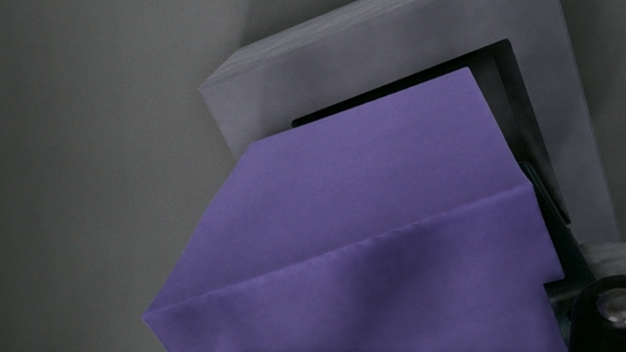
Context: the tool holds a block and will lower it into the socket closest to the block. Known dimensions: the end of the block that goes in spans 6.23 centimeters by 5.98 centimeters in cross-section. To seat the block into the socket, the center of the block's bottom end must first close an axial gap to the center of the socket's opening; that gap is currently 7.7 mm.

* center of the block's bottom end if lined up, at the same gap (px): (438, 188)
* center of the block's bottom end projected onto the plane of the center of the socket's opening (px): (394, 187)
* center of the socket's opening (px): (434, 175)
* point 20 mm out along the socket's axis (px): (446, 212)
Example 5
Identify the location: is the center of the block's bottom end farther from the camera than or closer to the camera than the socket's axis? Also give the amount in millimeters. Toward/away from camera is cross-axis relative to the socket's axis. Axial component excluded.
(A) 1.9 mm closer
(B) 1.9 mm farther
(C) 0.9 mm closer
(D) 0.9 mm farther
D
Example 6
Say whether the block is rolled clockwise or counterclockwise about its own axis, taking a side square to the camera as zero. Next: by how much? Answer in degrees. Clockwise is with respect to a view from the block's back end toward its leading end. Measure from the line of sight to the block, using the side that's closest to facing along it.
counterclockwise, 21.1°
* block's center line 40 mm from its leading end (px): (394, 303)
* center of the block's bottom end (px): (396, 201)
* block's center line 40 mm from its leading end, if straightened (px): (411, 302)
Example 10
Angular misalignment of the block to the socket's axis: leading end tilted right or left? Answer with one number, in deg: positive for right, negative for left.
4.8
